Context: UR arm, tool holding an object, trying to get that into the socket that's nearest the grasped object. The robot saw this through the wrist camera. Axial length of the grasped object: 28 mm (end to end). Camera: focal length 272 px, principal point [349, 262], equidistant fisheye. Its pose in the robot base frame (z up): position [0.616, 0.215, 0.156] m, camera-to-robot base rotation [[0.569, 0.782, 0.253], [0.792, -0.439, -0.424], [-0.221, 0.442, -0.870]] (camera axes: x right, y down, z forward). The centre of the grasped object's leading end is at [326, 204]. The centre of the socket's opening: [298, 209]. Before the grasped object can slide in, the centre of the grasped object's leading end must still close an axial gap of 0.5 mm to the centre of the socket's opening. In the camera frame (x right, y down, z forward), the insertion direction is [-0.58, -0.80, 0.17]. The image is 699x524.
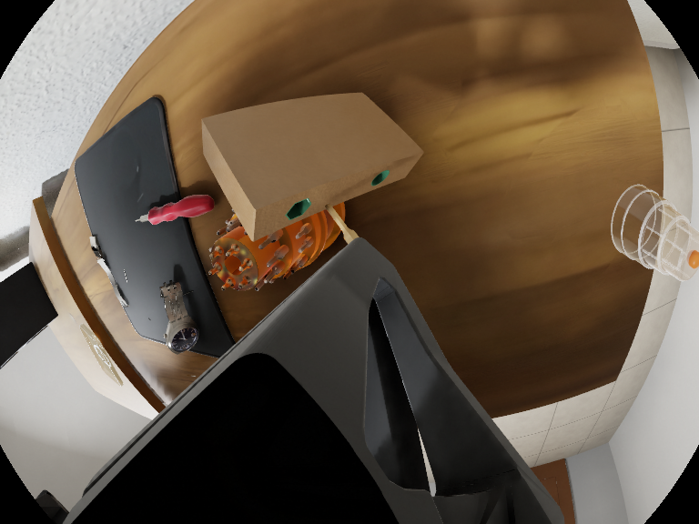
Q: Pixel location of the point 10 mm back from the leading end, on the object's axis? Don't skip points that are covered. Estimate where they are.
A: [346, 231]
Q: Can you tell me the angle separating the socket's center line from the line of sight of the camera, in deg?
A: 65
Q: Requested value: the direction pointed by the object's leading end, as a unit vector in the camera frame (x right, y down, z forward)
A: [-0.59, -0.81, 0.00]
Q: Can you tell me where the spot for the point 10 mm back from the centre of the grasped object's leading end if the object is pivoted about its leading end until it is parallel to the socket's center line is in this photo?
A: [346, 230]
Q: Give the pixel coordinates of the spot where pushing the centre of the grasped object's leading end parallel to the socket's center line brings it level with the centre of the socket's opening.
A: [325, 202]
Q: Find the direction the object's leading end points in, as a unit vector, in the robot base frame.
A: [-0.97, -0.11, -0.23]
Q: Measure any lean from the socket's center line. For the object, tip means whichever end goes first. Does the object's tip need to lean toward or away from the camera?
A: It needs to lean away from the camera.
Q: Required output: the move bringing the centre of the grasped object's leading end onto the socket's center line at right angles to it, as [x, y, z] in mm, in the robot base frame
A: [-2.9, -3.5, 8.9]
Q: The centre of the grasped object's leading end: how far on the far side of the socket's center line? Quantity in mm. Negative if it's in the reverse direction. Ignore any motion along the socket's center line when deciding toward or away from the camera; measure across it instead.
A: 7.2
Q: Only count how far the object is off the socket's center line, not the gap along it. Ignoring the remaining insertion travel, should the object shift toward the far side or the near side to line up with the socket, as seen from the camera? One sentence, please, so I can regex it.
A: It should shift toward the near side.
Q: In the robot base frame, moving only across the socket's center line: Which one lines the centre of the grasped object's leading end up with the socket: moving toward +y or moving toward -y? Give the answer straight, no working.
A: -y
